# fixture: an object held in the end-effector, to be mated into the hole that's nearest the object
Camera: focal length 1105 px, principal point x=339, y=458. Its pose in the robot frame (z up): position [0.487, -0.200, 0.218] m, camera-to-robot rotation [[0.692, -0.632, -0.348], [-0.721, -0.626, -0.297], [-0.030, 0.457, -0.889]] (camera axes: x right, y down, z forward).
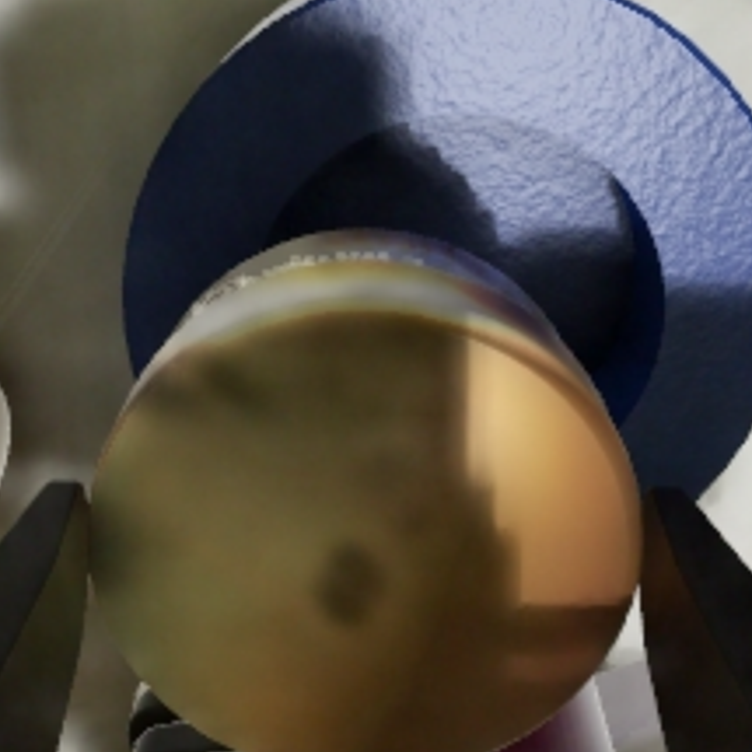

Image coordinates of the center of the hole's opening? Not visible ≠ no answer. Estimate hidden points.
x=454, y=327
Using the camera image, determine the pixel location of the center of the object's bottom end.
x=364, y=440
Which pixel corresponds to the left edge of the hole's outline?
x=249, y=343
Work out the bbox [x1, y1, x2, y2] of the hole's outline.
[248, 114, 665, 506]
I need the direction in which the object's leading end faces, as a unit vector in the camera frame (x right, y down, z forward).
[0.02, -0.43, 0.90]
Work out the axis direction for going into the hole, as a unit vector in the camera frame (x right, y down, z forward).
[0.03, -0.46, 0.89]
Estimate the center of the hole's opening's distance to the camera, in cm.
19.4 cm
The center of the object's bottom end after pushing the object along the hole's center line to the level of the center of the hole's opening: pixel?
x=365, y=379
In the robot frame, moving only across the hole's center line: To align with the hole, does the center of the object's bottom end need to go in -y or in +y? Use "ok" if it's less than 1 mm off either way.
-y
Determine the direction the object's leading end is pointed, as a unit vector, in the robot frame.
[-0.03, -0.02, -1.00]
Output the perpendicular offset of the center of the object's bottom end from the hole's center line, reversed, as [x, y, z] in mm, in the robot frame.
[17.8, -4.2, 0.0]
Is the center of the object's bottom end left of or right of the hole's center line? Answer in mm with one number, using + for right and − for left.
-16
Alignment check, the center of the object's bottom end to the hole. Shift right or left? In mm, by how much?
right, 16 mm
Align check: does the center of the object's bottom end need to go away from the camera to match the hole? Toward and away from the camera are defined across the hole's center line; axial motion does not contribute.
no
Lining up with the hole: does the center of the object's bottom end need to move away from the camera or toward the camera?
toward
